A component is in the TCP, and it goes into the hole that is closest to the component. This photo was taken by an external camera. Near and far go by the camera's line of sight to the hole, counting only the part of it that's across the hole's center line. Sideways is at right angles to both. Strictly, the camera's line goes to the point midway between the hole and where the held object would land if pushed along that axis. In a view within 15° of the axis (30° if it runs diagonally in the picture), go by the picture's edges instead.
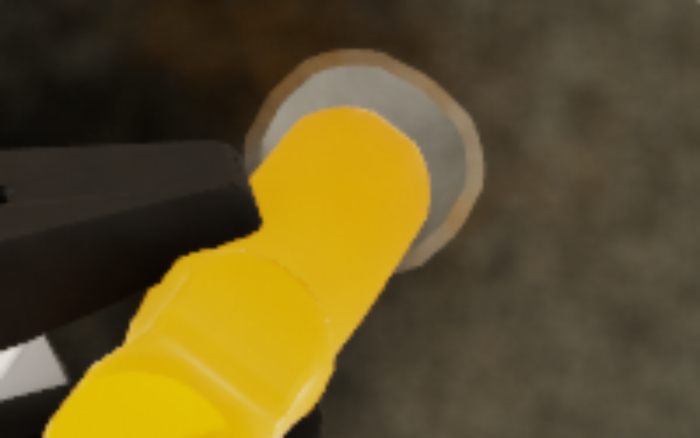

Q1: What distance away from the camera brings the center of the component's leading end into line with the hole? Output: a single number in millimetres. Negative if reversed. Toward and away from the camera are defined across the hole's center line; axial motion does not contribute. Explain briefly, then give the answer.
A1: Leading end at (356,175), hole at (363,162)
Gap along the axis ≈ 1.8 mm
Pushed straight in, it lands at (361,165)
Its miss has a component of 2.8 px away from the camera
Scale that way ≈ 13.52 px/mm
Offset = 2.8 / 13.52 = 0.2 mm
So: -0.2
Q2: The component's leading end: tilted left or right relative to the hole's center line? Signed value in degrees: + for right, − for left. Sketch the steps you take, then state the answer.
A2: Leading end at (356,175)
30 mm back along its center line: (240,337)
If it were straight, that would be at (268,354)
The difference has a component of 32.8 px left
At about 16.01 px/mm, that's 32.8 / 16.01 = 2.0 mm
Its back end leans asin(2.0 / 30) = 4° that way, so its leading end points right
So: 4
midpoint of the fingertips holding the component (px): (285,287)
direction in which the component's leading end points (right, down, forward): [0.16, -0.33, 0.93]
